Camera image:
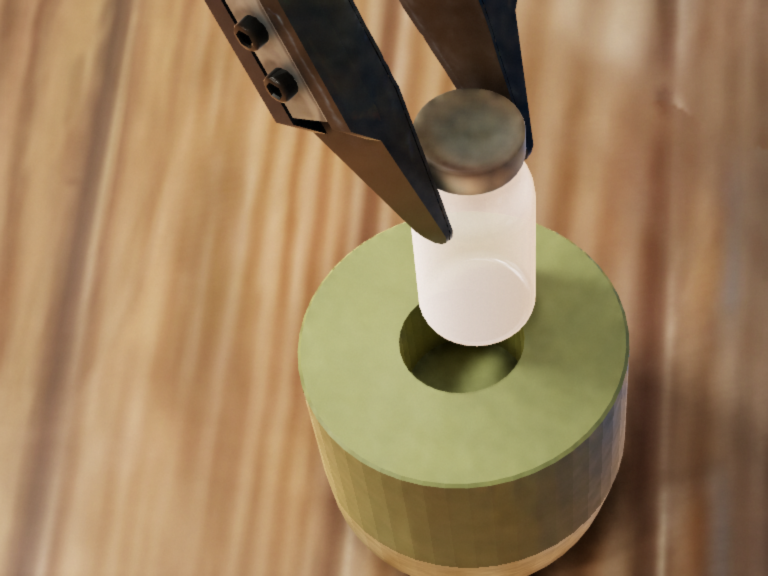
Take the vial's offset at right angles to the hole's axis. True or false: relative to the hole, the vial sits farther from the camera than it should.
True
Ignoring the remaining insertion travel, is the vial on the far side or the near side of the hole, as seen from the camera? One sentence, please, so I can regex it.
It is on the far side.
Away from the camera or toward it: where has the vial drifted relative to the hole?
Away from it
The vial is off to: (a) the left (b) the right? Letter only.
b
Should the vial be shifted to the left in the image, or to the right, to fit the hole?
It should be shifted to the left.
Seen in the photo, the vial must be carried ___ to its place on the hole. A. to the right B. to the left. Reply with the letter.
B
